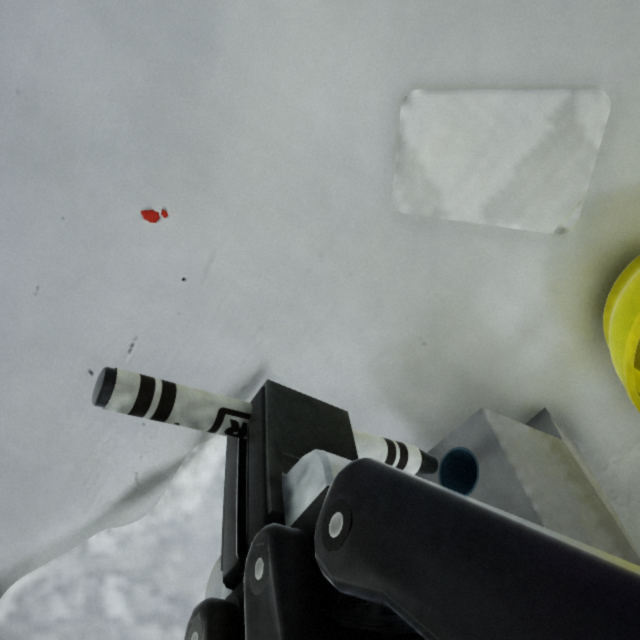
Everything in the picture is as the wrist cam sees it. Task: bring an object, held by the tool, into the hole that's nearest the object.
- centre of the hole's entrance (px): (458, 472)
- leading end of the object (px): (433, 465)
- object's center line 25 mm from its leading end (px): (363, 449)
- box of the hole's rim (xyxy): [440, 449, 477, 496]
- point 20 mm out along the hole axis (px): (405, 457)
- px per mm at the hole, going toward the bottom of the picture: 3.8
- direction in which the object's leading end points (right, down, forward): [0.80, 0.31, 0.51]
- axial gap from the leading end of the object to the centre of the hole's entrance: 6.1 mm
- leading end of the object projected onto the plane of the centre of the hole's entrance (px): (448, 470)
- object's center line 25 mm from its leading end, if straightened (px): (364, 445)
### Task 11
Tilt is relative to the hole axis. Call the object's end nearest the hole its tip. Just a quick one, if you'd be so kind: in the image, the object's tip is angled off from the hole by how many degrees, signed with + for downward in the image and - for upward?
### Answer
-2.0°
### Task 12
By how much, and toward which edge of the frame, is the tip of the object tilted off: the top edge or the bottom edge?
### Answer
2.0° toward the top edge
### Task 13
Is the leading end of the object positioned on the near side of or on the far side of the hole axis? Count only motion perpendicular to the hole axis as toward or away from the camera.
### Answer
far side
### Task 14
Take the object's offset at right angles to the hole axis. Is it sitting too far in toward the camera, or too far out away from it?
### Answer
Too far out away from it
